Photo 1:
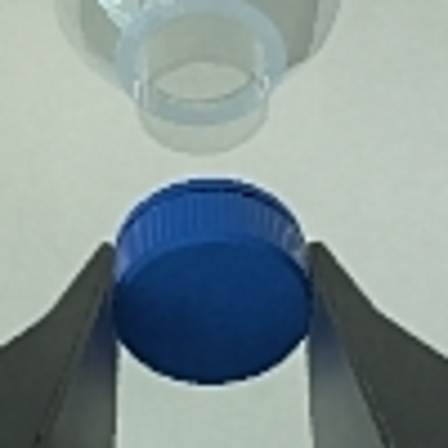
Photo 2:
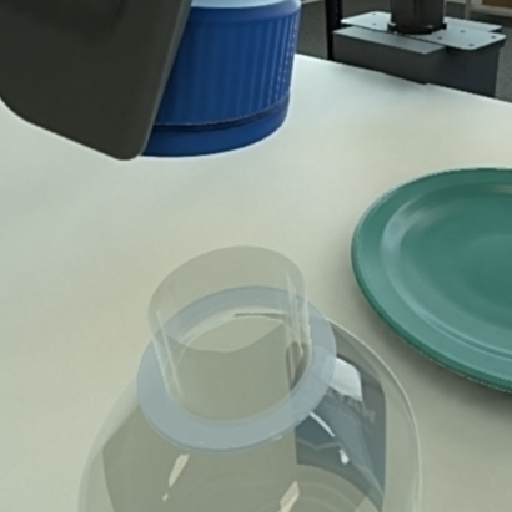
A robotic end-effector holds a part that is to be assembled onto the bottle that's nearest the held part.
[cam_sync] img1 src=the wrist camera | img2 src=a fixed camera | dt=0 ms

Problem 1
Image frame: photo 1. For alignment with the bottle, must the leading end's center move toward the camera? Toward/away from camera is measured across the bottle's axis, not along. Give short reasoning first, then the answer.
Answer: Photo 1: leading end at (209, 256), bottle at (202, 107)
Photo 2: leading end at (167, 97), bottle at (228, 295)
Let g be the gap along the axis, d the offset away from photo 1's camera, and s the offset to the right in photo 1
s ≈ 0.0 mm
In photo 1 it looks 23.8 mm out along the axis: 0.66 g + 0.76 d = 23.8
In photo 2 it looks -3.0 mm across the axis (right is positive): -0.94 d - 0.34 s = -3.0
Solving: g = 32.4 mm, d = 3.2 mm
Answer: yes
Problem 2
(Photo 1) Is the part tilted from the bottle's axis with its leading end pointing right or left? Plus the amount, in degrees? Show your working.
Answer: Leading end at (209, 256)
10 mm back along its center line: (212, 295)
If it were straight, that would be at (211, 305)
The difference has a component of 0.7 px right
At about 6.71 px/mm, that's 0.7 / 6.71 = 0.1 mm
Its back end leans asin(0.1 / 10) = 1° that way, so its leading end points left
Answer: left, 1 degree
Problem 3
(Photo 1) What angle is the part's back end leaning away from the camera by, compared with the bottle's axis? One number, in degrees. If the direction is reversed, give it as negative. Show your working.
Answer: If it were straight, the part would be seen about 49° from end-on
It's seen about 36° from end-on
Its back end leans 49 - 36 = 13° toward the camera, so its leading end points away from the camera
Answer: -13
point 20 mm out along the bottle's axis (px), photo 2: (208, 183)
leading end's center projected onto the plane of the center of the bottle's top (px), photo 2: (207, 294)
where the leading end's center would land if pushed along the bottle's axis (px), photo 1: (203, 120)
